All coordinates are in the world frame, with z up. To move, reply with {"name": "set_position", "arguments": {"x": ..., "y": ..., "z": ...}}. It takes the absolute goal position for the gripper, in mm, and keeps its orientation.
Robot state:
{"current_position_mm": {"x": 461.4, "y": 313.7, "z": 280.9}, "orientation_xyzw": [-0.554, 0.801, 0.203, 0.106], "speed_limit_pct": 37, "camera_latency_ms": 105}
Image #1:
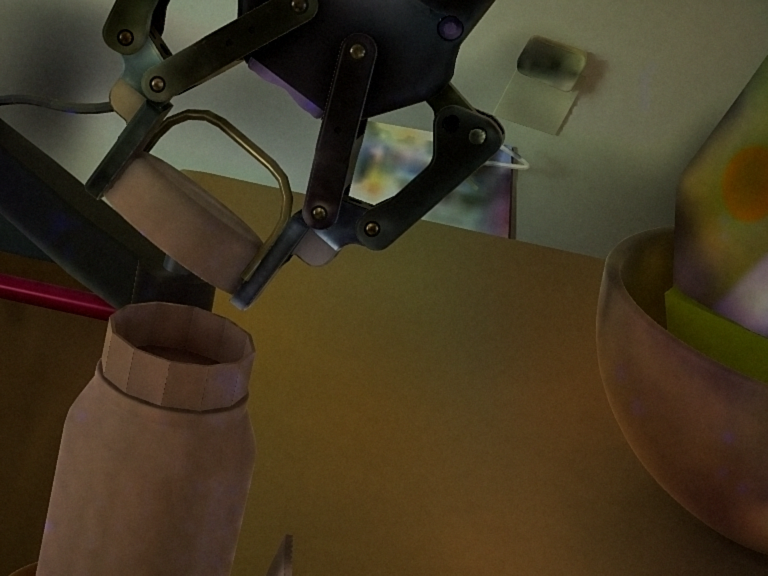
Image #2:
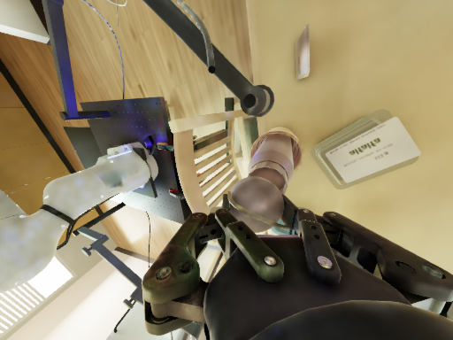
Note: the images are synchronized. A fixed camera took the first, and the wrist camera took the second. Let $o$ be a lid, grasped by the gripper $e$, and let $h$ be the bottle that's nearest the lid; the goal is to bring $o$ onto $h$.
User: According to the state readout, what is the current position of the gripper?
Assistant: {"x": 461.4, "y": 313.7, "z": 280.9}
